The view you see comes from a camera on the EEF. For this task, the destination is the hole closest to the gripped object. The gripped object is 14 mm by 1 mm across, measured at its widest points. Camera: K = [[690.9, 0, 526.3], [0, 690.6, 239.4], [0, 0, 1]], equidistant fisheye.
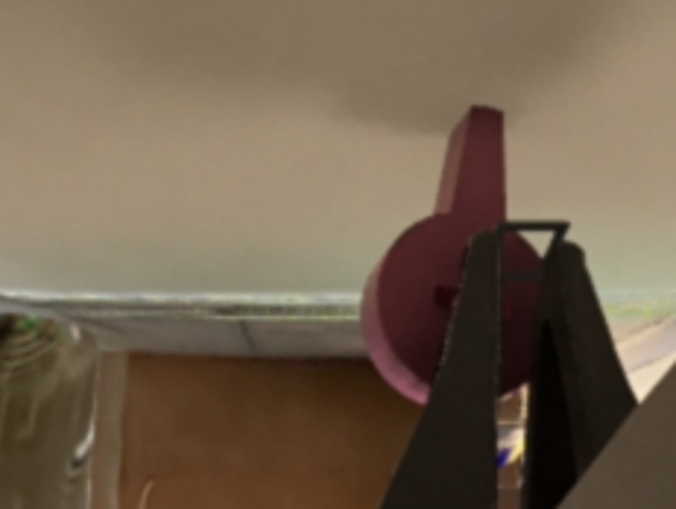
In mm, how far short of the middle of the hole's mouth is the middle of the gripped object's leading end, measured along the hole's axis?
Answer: 11.1 mm
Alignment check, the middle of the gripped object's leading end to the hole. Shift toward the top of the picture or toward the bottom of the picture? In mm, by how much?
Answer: Down, 2.7 mm
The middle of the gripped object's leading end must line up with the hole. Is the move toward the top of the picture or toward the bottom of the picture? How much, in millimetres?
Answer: Down, 2.7 mm
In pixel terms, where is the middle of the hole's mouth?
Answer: (473, 302)
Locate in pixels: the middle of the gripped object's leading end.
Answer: (511, 278)
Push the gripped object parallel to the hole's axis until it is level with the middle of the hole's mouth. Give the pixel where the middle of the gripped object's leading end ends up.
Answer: (490, 292)
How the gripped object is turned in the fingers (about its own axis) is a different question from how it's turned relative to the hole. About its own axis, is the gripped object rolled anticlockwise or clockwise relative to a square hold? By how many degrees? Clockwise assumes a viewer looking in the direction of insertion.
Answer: Anticlockwise, 9.8°
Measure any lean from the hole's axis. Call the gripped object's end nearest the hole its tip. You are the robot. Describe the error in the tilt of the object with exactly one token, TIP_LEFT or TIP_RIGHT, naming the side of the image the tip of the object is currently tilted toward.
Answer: TIP_RIGHT
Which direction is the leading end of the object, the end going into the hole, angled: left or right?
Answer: right
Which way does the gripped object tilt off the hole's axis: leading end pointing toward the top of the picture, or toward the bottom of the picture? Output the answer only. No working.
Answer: Down
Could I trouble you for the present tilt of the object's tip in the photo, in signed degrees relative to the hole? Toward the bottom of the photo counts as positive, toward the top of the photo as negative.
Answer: +14.8°
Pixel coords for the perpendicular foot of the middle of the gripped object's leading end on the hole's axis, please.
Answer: (493, 288)
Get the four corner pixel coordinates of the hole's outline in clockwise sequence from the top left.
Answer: (435, 284), (510, 299), (509, 319), (433, 305)
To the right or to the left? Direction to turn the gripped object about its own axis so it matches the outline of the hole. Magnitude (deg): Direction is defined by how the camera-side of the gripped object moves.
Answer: Left, 7.9°
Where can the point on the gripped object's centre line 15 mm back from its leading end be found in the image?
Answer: (528, 235)
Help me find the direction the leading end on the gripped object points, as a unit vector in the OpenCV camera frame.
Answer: [-0.23, 0.57, 0.79]
